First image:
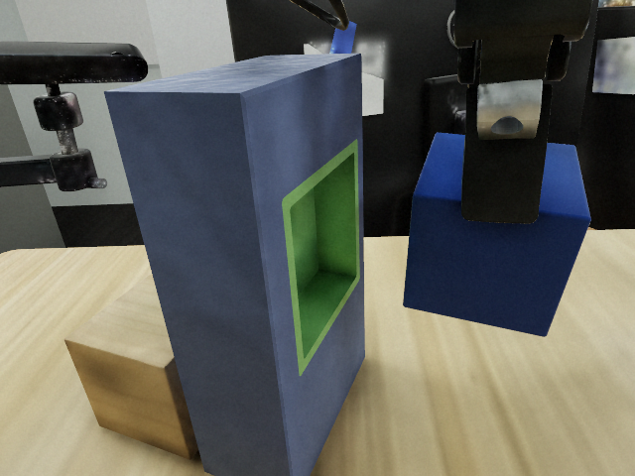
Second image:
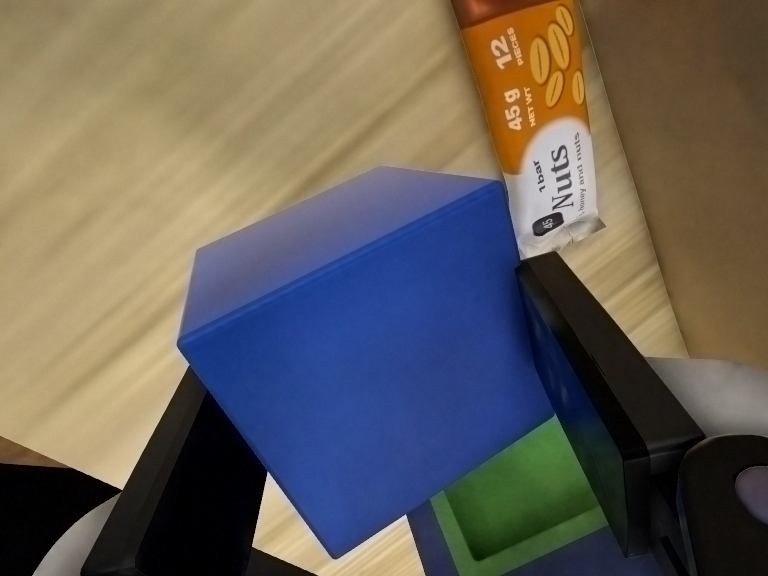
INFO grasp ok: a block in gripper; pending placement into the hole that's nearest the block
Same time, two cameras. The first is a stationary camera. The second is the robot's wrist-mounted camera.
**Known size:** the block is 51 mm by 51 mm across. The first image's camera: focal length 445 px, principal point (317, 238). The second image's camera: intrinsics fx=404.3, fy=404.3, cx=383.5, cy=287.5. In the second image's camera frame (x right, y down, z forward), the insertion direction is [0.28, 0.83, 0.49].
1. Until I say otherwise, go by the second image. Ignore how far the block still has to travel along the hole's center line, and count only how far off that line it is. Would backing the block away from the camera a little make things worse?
No
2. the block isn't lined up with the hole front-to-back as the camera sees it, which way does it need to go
back, away from the camera
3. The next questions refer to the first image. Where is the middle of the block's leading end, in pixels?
(419, 217)
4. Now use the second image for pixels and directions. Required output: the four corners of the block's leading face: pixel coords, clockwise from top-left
(289, 404), (438, 320), (558, 416), (334, 565)
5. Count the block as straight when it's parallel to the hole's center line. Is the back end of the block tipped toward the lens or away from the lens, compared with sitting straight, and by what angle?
Away from the lens, 3°
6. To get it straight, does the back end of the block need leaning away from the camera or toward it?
Toward the camera
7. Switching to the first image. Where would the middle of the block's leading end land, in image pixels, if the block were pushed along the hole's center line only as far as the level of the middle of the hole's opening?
(357, 210)
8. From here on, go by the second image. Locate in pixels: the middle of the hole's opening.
(520, 422)
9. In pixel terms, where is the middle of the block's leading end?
(400, 409)
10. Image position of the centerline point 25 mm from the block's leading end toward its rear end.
(363, 329)
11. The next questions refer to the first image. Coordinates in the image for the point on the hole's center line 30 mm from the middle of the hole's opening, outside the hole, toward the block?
(413, 262)
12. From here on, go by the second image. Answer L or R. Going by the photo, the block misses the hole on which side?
L
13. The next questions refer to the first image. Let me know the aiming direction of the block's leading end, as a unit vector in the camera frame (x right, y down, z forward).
[-0.94, -0.17, 0.30]
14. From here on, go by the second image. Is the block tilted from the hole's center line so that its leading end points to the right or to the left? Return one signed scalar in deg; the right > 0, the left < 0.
+4
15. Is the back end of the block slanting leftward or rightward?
It slants leftward.
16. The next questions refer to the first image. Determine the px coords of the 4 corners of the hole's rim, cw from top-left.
(289, 207), (354, 151), (356, 276), (303, 360)
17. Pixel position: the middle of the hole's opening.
(330, 249)
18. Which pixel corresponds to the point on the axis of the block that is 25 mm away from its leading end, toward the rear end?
(485, 227)
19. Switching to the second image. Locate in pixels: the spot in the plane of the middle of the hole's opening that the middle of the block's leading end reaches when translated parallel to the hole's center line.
(424, 471)
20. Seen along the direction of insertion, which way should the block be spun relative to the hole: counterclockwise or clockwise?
It should be spun clockwise.
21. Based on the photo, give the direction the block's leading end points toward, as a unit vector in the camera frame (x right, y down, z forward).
[0.34, 0.83, 0.44]
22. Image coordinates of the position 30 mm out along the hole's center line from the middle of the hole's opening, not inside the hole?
(506, 343)
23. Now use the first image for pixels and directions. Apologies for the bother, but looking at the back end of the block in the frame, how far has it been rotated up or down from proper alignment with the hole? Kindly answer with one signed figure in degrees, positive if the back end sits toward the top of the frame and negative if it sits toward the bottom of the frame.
-2°
